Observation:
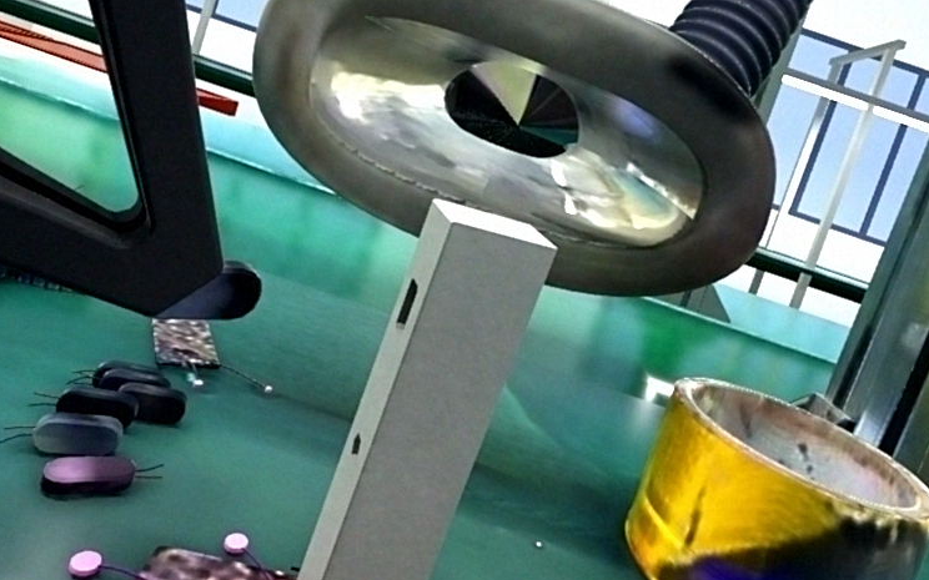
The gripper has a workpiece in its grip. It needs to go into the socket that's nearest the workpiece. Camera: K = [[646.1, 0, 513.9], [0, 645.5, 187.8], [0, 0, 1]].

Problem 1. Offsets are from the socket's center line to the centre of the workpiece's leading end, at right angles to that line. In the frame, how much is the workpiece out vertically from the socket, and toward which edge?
2.6 mm, toward the bottom edge
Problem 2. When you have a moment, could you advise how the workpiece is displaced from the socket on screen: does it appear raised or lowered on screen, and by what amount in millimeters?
Lowered, 2.6 mm
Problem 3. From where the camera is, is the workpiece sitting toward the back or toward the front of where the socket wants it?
back
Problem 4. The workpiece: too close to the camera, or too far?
Too far
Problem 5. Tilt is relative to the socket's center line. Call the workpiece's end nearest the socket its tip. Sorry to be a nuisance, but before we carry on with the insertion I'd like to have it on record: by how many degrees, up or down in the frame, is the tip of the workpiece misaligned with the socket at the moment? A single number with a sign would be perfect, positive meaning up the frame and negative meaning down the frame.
+8°
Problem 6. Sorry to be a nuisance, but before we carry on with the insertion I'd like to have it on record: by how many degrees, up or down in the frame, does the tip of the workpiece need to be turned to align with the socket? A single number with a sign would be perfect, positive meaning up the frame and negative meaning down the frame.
-8°
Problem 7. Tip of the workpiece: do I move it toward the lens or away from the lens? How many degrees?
Toward the lens, 14°
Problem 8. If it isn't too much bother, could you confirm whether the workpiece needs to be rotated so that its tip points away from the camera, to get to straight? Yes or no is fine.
No
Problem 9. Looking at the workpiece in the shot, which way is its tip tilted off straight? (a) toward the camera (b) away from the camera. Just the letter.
b
